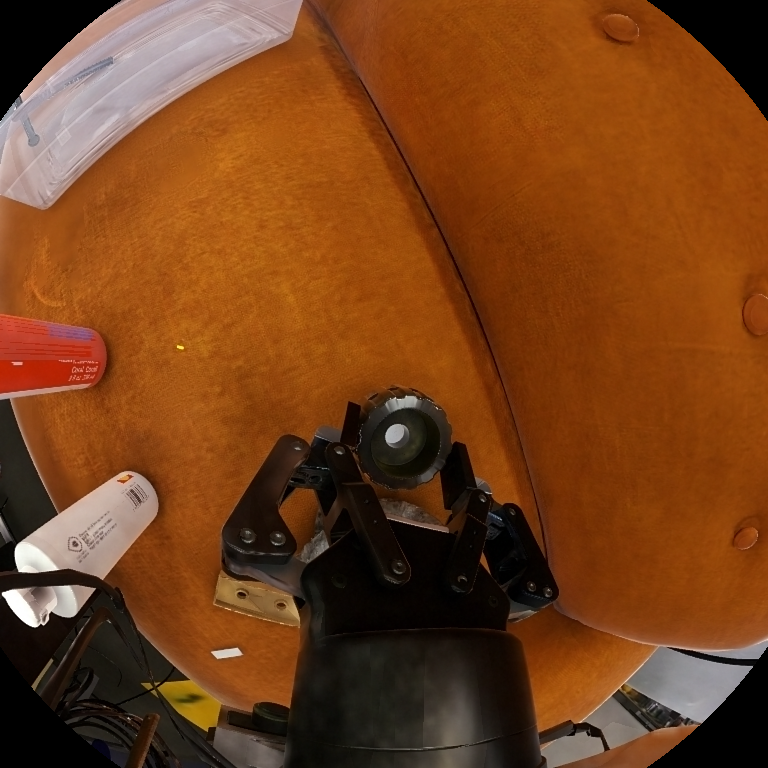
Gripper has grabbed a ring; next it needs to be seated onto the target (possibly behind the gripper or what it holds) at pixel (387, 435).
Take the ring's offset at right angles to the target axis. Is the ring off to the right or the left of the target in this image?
The right

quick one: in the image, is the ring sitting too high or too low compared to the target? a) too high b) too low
a

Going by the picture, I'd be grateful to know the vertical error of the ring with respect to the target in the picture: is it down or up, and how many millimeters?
Up, 4.8 mm
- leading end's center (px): (392, 431)
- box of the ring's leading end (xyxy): [345, 384, 436, 475]
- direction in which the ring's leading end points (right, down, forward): [-0.23, -0.10, 0.97]
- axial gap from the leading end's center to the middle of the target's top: 8.5 mm
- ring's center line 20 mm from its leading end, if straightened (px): (400, 438)
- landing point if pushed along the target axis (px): (389, 428)
